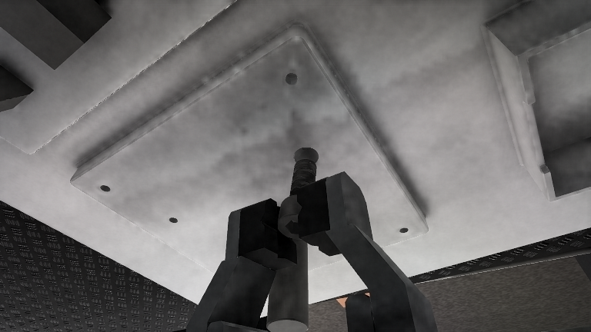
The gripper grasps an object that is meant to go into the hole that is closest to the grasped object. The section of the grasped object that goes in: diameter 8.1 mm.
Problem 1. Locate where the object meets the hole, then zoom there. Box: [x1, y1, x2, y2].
[240, 100, 360, 220]
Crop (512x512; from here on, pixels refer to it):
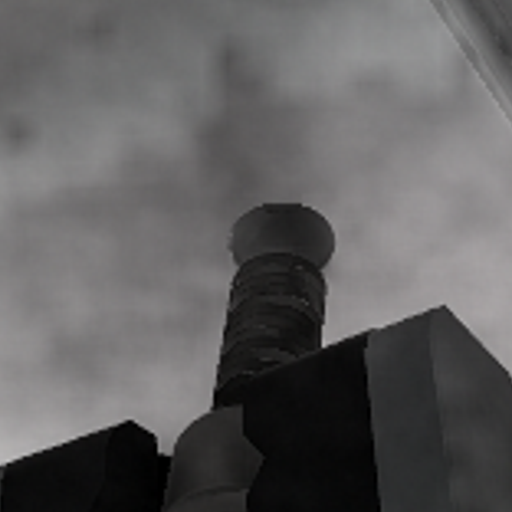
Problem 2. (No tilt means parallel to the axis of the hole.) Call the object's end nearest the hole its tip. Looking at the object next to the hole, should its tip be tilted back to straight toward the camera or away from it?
Its tip should be tilted back toward the camera.
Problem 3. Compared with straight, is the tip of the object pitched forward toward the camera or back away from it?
The tip is pitched back away from the camera.
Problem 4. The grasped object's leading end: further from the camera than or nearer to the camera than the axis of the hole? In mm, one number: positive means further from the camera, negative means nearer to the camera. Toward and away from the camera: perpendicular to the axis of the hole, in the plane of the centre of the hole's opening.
3.5
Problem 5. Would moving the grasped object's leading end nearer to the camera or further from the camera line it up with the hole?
nearer
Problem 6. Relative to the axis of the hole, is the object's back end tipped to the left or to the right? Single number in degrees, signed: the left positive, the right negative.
5
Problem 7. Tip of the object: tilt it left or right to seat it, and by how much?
Left by 5°
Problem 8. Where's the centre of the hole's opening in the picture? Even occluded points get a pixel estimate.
[281, 243]
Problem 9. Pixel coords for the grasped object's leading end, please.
[279, 285]
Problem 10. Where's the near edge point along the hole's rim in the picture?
[281, 204]
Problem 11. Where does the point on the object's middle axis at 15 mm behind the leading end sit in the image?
[263, 410]
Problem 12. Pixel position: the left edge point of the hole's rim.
[229, 244]
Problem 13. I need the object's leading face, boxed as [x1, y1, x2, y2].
[232, 248, 326, 320]
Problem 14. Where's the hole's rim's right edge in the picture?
[334, 243]
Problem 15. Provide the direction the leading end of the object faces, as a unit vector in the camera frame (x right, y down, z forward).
[0.11, -0.65, 0.75]
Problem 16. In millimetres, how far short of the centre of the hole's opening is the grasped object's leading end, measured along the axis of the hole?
1.4 mm
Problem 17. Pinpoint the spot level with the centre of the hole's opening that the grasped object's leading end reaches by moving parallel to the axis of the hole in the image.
[279, 273]
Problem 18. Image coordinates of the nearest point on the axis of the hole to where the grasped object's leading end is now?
[282, 255]
